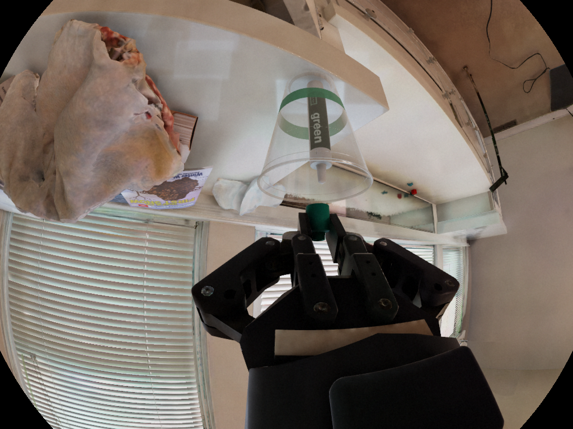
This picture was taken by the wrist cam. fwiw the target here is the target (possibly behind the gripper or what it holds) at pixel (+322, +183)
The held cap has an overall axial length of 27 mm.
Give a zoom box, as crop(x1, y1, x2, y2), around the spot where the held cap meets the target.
crop(280, 140, 380, 240)
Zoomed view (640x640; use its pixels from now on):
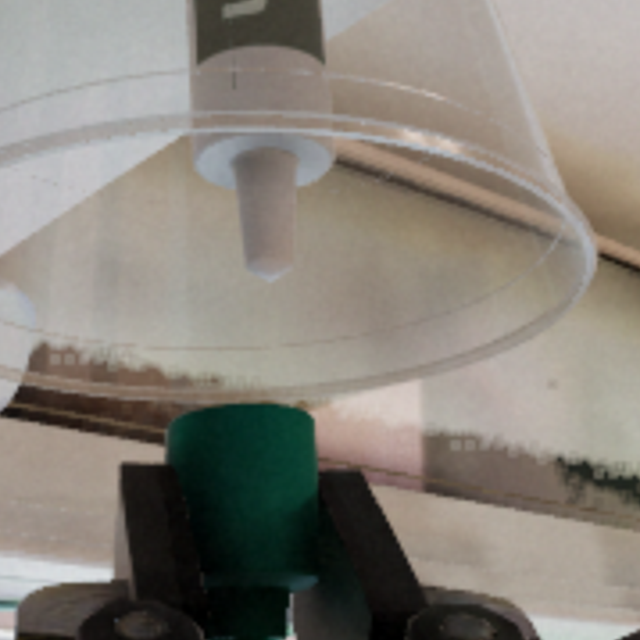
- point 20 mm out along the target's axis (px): x=275, y=436
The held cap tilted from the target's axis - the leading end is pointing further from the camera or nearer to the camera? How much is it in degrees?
further, 1°
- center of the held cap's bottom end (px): x=239, y=420
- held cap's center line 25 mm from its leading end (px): x=243, y=623
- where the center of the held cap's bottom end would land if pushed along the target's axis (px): x=236, y=297
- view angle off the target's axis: 68°
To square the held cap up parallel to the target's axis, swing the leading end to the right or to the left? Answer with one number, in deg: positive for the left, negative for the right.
0
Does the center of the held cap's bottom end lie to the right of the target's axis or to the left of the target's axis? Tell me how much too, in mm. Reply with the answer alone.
left, 4.2 mm
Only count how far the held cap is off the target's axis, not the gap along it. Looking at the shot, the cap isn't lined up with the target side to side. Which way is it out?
Left
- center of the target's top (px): x=269, y=277
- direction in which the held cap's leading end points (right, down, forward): [0.02, -0.97, 0.25]
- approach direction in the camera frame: [0.01, -0.97, 0.23]
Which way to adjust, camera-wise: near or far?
Near.
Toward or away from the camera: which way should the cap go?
Toward the camera
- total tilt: 1°
